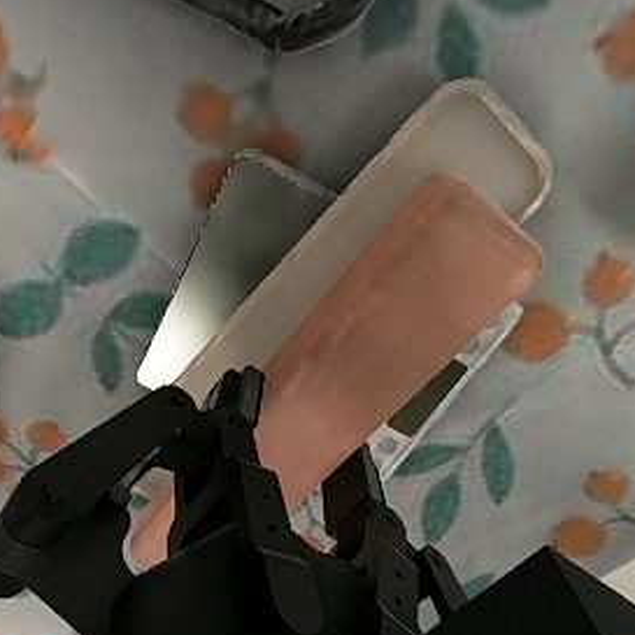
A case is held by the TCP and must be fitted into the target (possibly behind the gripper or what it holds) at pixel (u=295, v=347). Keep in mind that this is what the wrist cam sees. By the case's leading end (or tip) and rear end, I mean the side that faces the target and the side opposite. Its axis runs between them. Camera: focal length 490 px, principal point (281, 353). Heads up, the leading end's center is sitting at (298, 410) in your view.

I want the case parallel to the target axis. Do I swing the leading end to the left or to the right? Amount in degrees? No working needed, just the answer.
left, 1°

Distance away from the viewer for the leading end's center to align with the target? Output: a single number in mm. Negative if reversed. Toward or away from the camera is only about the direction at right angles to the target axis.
-26

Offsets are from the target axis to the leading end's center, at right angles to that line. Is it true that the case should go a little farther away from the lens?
No

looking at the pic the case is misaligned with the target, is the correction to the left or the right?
to the left

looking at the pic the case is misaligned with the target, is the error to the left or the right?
to the right

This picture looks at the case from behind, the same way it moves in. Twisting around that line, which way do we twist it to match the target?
Clockwise.

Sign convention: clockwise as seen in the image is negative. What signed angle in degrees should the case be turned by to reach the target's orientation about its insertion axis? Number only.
-5

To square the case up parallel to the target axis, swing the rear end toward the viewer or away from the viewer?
toward
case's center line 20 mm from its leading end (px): (296, 442)
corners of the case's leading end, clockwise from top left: (440, 157), (540, 245), (209, 566), (130, 524)
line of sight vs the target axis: 25°
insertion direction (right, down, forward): [0.04, -0.44, 0.90]
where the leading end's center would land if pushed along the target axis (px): (298, 404)
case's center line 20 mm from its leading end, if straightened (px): (297, 440)
